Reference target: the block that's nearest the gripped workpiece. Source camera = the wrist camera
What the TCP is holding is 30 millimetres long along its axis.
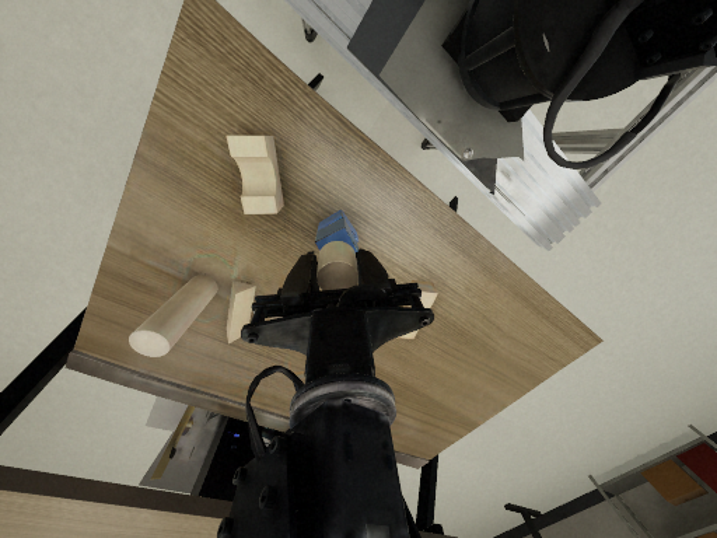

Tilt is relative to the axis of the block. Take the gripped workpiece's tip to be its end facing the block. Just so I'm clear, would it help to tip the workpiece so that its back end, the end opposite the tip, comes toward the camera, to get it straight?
Yes
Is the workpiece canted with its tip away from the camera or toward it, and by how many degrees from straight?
Tip toward the camera, 6°
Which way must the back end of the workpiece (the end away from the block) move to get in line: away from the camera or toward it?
Toward it
